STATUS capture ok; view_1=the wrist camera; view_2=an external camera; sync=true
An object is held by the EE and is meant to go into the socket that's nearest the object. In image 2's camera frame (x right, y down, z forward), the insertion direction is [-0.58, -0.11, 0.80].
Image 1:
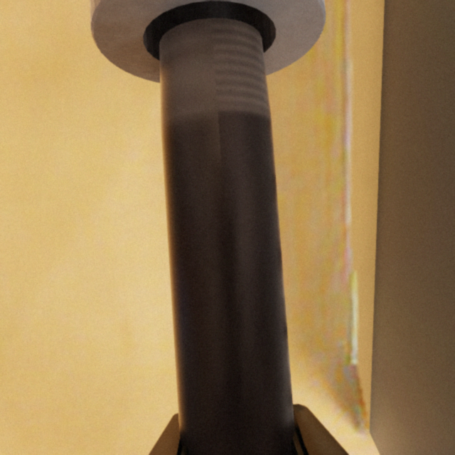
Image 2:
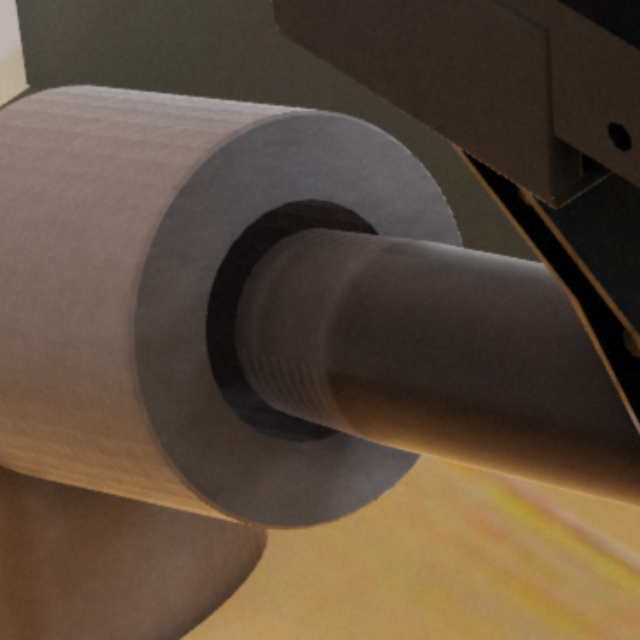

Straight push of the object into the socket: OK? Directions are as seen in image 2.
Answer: Yes. It's lined up and straight, so slide it straight in.

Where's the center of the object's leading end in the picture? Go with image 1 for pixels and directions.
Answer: [210, 44]

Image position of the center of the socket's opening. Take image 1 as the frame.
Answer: [210, 40]

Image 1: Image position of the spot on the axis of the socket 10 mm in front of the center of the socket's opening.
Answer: [213, 91]

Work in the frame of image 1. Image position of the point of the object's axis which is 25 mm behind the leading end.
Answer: [219, 175]

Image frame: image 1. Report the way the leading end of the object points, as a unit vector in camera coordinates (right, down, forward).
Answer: [-0.07, -1.00, 0.05]

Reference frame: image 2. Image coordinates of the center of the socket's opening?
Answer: [306, 321]

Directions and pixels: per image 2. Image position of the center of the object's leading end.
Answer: [311, 322]

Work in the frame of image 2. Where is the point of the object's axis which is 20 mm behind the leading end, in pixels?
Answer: [432, 348]

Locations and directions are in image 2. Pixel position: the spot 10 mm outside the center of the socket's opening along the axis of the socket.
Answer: [364, 331]

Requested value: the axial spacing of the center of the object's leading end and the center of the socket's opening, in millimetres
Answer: 0.8

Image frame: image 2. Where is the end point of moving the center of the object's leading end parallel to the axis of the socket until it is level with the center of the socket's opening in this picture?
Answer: [307, 321]

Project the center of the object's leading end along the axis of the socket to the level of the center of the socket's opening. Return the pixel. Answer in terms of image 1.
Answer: [210, 40]

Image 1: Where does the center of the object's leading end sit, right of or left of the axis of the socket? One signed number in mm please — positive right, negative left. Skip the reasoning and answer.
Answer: 0.1
